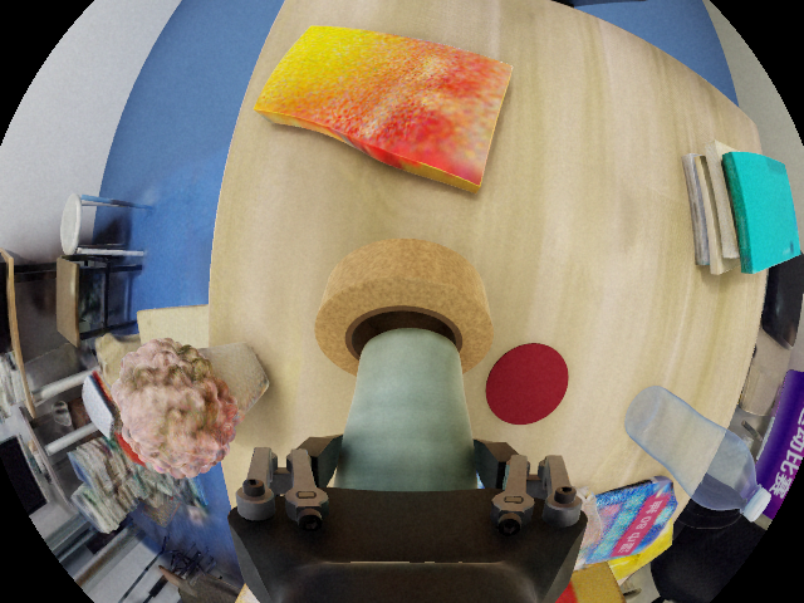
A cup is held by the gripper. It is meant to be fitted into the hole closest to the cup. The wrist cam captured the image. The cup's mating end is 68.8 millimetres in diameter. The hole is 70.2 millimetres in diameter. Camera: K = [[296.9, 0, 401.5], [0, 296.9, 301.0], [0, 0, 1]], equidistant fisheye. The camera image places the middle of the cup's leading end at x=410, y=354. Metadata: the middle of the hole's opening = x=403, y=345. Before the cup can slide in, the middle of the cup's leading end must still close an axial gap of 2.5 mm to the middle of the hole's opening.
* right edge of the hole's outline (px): x=455, y=346
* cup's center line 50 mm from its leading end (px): x=408, y=423
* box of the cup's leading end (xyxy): [364, 326, 455, 376]
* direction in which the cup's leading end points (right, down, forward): [0.04, -0.73, 0.69]
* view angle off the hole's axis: 55 degrees
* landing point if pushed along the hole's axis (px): x=410, y=351
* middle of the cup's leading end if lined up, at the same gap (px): x=403, y=348

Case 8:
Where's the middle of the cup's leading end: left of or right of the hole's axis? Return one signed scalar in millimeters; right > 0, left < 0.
4.8

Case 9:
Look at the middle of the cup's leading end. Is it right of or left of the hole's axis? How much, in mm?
right, 4.8 mm

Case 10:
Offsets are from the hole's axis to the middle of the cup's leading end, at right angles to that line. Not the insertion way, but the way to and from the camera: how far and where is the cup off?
7.0 mm too far from the camera

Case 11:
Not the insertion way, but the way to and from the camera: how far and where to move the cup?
7.0 mm closer to the camera
